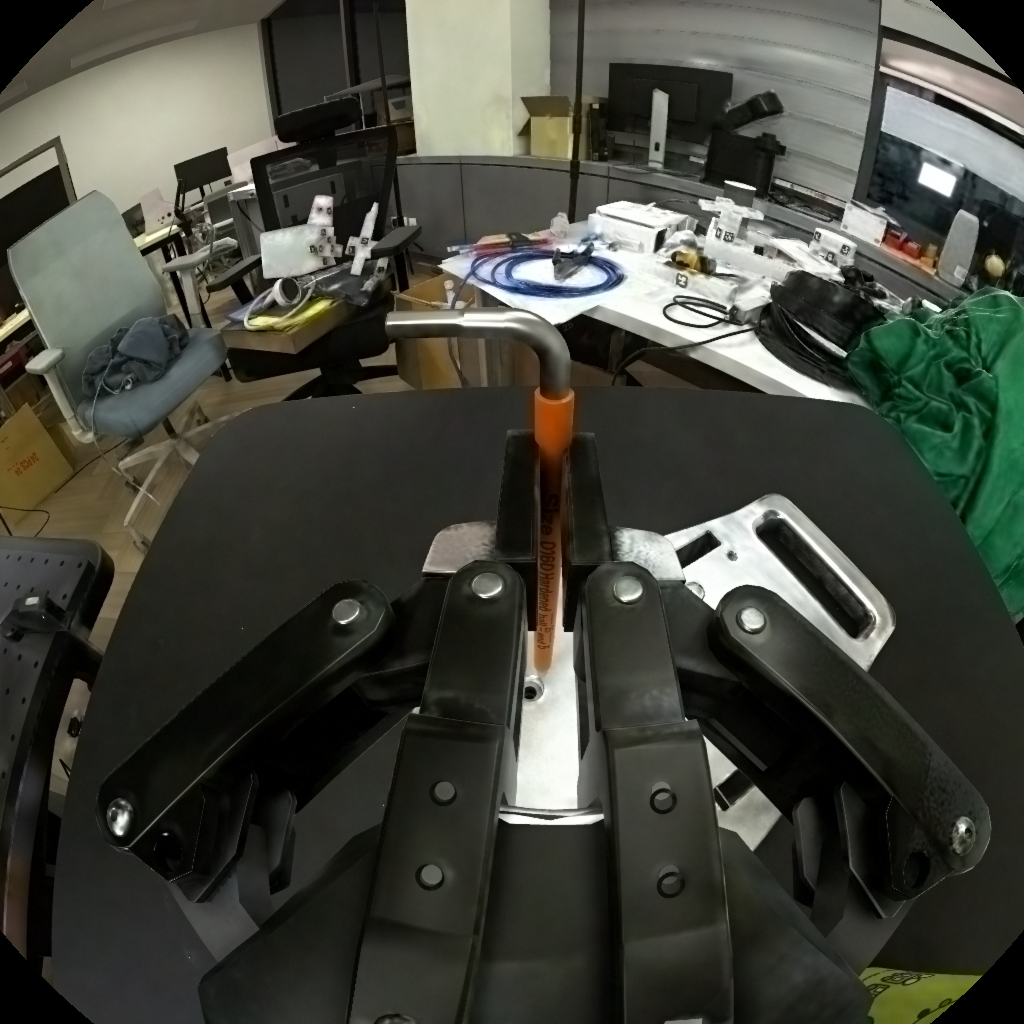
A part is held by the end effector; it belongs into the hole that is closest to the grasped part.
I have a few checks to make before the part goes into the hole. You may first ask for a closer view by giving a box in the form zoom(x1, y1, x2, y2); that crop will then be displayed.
zoom(490, 640, 590, 740)
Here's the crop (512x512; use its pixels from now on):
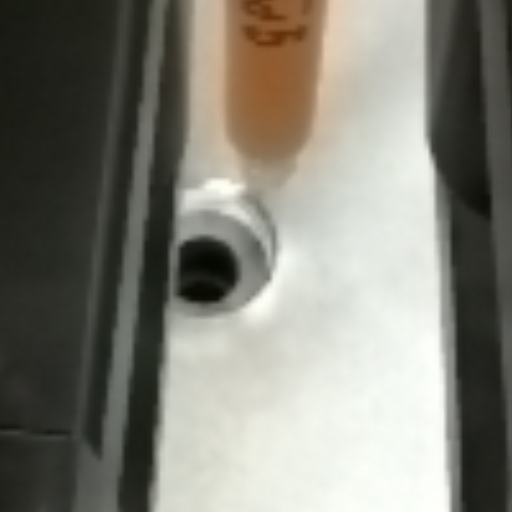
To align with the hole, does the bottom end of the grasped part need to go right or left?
left
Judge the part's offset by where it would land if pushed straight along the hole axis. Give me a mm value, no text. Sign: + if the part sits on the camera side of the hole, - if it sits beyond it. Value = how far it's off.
-4.6
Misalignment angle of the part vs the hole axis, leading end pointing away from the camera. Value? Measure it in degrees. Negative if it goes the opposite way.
-1
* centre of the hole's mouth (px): (204, 247)
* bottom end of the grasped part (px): (265, 170)
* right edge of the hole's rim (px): (272, 252)
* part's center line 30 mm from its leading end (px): (273, 24)
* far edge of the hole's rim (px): (210, 185)
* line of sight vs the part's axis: 21 degrees
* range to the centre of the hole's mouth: 21.0 cm
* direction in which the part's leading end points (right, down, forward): [0.04, 0.66, 0.75]
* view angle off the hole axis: 19 degrees
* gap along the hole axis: 8.6 mm
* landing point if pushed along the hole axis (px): (261, 203)
